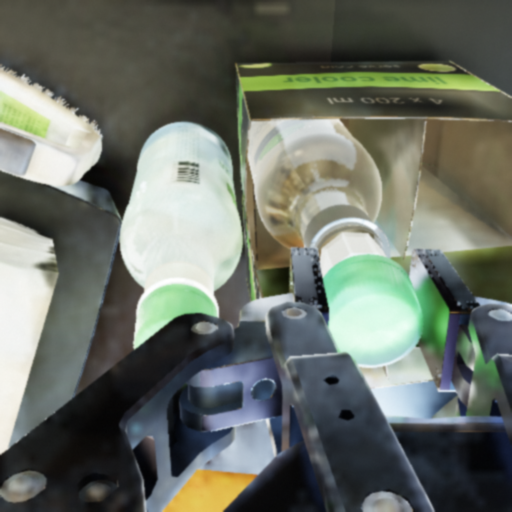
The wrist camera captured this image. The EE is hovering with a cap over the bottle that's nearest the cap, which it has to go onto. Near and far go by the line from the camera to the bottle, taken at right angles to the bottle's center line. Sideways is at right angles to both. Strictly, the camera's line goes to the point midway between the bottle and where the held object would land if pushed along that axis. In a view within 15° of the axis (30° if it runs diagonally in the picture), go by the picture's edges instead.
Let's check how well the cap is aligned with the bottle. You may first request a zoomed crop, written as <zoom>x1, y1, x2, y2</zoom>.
<zoom>260, 200, 440, 380</zoom>
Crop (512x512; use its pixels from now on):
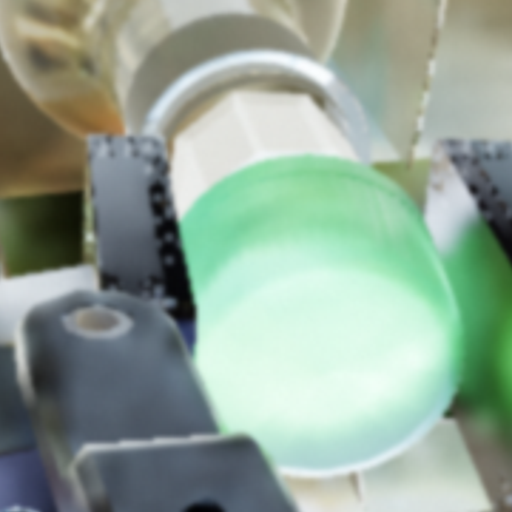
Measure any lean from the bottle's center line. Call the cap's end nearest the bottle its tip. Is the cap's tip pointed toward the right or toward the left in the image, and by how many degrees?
Toward the right, 6°
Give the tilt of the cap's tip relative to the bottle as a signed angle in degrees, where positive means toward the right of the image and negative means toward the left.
+6°
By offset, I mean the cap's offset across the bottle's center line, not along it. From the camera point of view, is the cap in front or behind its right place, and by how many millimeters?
In front, 2.4 mm
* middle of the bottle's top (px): x=285, y=234
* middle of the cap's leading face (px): x=297, y=268
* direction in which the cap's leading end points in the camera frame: [0.02, -0.49, 0.87]
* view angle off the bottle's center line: 33°
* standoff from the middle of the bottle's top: 9.9 mm
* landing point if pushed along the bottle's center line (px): x=273, y=217
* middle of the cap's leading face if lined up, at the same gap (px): x=308, y=286
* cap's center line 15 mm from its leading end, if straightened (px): x=337, y=356
